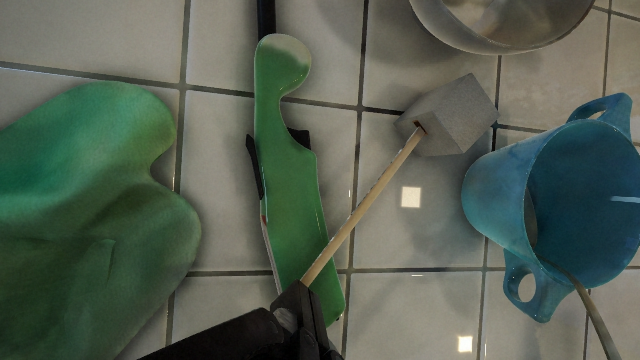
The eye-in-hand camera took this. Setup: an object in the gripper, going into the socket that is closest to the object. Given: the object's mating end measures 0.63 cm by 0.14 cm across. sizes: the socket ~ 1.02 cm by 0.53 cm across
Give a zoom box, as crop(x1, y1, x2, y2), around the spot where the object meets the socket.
crop(360, 80, 460, 180)
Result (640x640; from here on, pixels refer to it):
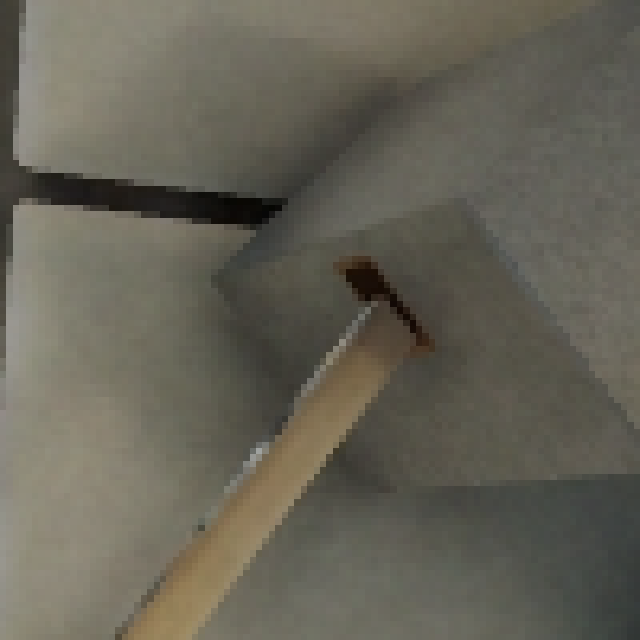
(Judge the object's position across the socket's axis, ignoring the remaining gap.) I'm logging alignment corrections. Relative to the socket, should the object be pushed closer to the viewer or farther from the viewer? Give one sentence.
It should be pushed farther from the viewer.
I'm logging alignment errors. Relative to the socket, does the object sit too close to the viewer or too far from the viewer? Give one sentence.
It sits too close to the viewer.
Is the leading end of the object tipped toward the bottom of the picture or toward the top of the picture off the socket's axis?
up
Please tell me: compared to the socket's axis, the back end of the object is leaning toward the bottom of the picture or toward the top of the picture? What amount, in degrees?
8° down
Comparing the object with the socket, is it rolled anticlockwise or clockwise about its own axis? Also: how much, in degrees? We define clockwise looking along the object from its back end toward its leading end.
Hard to tell from this view: somewhere between 36° clockwise and 9° anticlockwise. I'd look again from closer, or from another side.
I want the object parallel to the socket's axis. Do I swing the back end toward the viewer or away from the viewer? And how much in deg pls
2° away
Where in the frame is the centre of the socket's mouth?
(385, 306)
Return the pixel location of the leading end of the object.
(396, 317)
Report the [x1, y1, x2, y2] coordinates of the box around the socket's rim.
[340, 261, 431, 350]
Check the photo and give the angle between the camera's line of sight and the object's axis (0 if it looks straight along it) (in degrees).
59
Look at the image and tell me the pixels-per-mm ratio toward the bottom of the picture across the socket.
10.3
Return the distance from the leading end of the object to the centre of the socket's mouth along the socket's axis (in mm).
1.1
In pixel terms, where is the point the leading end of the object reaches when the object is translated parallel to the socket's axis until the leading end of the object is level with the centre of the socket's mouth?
(403, 310)
